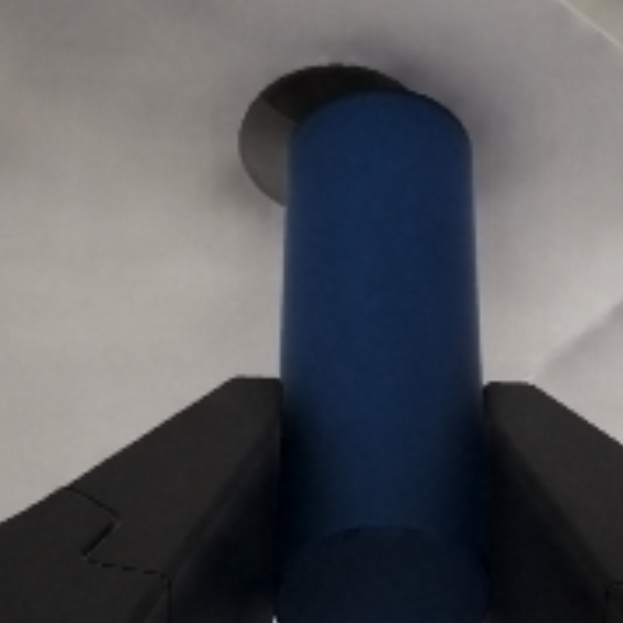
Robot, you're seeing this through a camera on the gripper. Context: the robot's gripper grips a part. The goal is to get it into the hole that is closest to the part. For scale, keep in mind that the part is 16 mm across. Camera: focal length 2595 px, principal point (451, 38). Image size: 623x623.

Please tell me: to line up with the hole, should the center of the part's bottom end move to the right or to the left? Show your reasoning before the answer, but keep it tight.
Leading end at (379, 153), hole at (336, 144)
Gap along the axis ≈ 1.6 mm
Pushed straight in, it lands at (379, 142)
Its miss has a component of 43.1 px to the right
Scale that way ≈ 11.5 px/mm
Offset = 43.1 / 11.5 = 3.7 mm
Answer: Left

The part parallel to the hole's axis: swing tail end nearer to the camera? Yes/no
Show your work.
Leading end at (379, 153)
30 mm back along its center line: (380, 411)
If it were straight, that would be at (380, 390)
The difference has a component of 21.6 px further from the camera
At about 9.57 px/mm, that's 21.6 / 9.57 = 2.3 mm
Its tail end leans asin(2.3 / 30) = 4° that way, so its leading end points nearer to the camera
Answer: Yes

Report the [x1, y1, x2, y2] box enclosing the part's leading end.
[287, 83, 471, 220]

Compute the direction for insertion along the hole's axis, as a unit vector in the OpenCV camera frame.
[-0.02, -0.57, 0.82]

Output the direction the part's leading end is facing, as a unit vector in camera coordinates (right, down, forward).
[-0.02, -0.63, 0.77]

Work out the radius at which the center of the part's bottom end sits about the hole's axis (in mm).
3.8 mm
